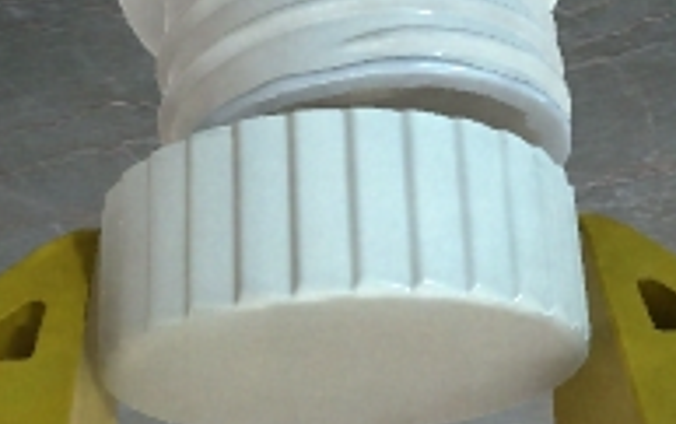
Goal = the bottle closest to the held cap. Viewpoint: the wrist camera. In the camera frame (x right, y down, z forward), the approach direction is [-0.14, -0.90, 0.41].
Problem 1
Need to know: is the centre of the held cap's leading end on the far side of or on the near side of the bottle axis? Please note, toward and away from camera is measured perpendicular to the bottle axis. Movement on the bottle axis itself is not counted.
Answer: far side
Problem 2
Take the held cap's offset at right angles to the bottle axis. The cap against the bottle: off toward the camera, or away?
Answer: away
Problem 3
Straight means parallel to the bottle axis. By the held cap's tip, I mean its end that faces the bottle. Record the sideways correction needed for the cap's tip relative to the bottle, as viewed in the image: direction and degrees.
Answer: Left, 3.5°
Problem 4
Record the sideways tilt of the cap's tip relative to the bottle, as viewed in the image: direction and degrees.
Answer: Right, 3.5°
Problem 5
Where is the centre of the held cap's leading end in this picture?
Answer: (342, 220)
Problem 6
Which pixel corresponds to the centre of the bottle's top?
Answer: (373, 177)
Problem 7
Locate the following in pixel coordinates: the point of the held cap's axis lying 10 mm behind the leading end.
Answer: (347, 326)
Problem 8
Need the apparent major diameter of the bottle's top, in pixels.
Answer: 406
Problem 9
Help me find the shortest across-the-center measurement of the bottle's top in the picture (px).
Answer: 182
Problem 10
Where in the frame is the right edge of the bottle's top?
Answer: (573, 153)
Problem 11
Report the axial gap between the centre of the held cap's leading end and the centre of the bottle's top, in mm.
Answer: 2.5
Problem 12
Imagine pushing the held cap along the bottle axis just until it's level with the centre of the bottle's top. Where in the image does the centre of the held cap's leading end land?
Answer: (339, 195)
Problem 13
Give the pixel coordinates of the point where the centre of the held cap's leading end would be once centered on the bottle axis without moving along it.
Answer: (376, 203)
